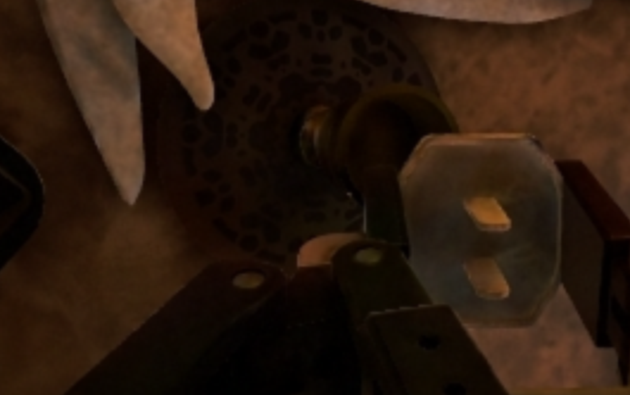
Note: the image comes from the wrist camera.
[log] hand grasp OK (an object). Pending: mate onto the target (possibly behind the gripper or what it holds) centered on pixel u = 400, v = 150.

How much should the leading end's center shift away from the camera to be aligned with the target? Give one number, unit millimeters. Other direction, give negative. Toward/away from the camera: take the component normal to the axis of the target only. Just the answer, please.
-14.3

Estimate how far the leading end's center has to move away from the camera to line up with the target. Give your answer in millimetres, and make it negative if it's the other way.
-14.3

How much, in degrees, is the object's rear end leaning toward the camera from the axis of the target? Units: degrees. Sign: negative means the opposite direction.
12.5

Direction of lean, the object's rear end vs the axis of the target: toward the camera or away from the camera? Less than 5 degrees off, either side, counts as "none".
toward

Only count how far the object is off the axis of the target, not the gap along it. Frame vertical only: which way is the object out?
Toward the bottom

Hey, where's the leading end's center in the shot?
(476, 229)

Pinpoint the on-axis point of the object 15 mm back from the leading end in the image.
(491, 254)

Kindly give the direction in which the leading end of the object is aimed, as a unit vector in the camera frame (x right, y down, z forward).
[-0.05, -0.11, 0.99]

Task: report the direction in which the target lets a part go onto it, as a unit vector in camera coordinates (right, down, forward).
[-0.31, 0.05, 0.95]

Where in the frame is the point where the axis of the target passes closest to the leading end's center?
(427, 154)

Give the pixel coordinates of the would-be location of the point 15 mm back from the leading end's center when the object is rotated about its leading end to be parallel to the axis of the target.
(512, 241)

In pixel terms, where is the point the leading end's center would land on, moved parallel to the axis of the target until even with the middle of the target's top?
(446, 218)

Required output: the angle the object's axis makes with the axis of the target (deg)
17.7 degrees
